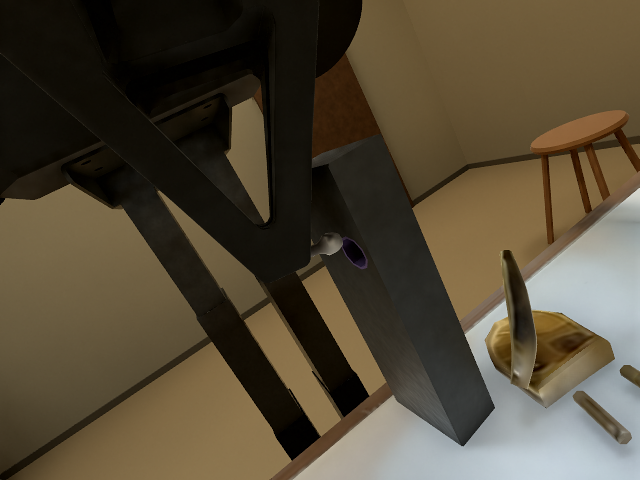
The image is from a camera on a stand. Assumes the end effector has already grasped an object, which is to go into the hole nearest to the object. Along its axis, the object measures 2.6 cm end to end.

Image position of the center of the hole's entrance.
(353, 253)

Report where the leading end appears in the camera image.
(339, 239)

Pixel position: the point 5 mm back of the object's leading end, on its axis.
(325, 245)

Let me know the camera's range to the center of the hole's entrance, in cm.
11.1 cm

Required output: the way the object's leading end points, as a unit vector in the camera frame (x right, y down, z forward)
[0.88, -0.38, 0.26]

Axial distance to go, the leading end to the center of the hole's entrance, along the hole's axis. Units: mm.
2.7 mm

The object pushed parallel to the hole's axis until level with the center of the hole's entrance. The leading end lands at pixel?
(346, 234)

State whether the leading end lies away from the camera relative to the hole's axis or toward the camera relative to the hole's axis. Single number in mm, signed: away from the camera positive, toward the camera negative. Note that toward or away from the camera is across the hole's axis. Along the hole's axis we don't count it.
-3.5

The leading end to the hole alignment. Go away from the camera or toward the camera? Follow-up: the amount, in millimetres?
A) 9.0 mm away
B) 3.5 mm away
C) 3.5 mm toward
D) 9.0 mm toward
B

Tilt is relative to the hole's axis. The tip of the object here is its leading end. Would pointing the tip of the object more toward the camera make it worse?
Yes

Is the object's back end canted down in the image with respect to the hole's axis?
No
